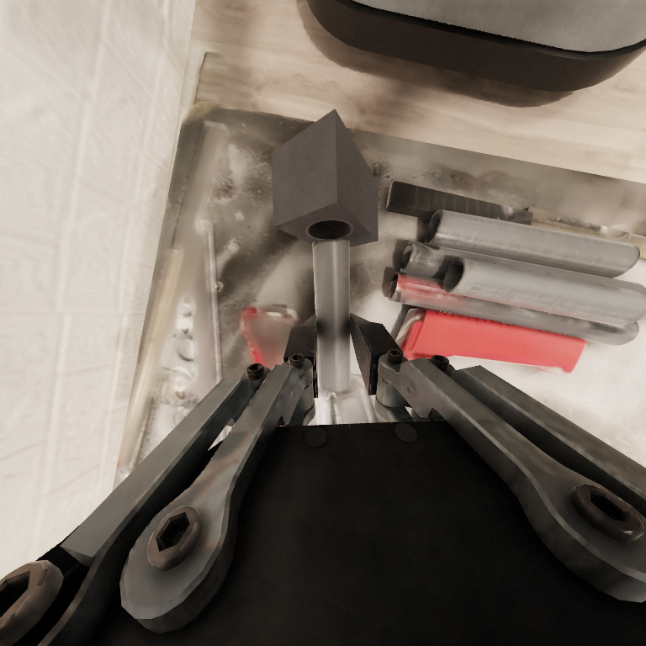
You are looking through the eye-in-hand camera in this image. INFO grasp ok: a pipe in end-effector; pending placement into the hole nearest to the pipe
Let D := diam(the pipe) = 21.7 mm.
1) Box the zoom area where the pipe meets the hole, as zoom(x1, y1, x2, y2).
zoom(200, 180, 400, 380)
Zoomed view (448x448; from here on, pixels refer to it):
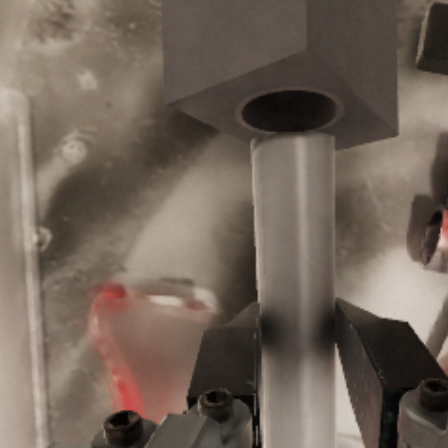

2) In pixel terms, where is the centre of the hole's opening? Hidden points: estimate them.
(289, 113)

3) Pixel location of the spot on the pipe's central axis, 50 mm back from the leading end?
(297, 325)

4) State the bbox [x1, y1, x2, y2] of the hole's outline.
[241, 90, 337, 133]

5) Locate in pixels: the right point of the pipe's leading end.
(334, 138)

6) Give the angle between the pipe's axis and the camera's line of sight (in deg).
80 deg

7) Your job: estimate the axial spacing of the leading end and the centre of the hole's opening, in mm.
7.7 mm

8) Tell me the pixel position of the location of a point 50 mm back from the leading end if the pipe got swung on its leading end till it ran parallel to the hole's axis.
(297, 329)

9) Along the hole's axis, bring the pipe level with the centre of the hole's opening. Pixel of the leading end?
(291, 110)

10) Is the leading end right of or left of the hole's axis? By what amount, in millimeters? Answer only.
right, 0.6 mm

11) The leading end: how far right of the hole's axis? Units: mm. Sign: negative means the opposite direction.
0.6

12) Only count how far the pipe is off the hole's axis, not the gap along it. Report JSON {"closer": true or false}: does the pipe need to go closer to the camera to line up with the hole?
{"closer": false}

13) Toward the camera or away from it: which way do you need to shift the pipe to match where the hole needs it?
Away

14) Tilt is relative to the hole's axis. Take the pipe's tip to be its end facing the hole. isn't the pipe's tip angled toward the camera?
yes

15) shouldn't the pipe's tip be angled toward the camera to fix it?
no

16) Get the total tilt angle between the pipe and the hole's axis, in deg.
11 deg
